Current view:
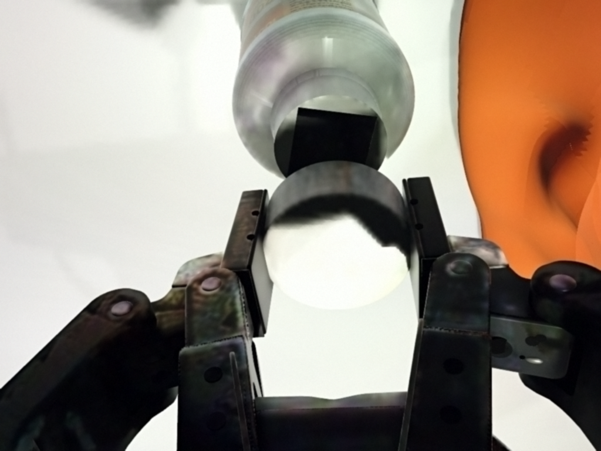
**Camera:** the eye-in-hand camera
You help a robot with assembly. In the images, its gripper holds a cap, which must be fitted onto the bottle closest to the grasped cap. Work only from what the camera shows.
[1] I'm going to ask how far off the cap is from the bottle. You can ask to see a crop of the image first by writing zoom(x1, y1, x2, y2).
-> zoom(140, 40, 460, 360)
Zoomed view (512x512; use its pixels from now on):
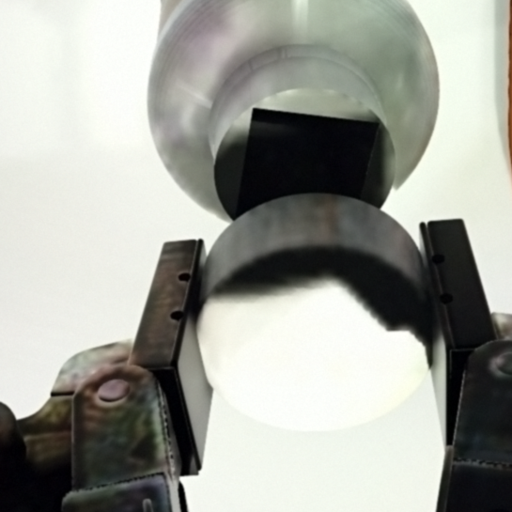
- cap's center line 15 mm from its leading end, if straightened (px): (322, 346)
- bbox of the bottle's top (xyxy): [214, 88, 396, 248]

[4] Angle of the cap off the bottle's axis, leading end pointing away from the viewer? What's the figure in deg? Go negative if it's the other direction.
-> 1.4
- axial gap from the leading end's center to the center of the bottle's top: 8.2 mm
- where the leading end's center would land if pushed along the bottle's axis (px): (308, 263)

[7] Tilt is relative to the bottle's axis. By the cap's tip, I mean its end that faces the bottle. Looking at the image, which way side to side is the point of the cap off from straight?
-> Right

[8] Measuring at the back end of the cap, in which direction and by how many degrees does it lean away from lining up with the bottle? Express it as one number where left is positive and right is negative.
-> +4.0°

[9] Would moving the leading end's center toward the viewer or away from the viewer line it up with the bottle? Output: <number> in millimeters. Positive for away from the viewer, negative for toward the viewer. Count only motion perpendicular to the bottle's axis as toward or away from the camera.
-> -18.6
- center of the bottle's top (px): (305, 173)
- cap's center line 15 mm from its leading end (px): (315, 346)
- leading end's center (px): (313, 290)
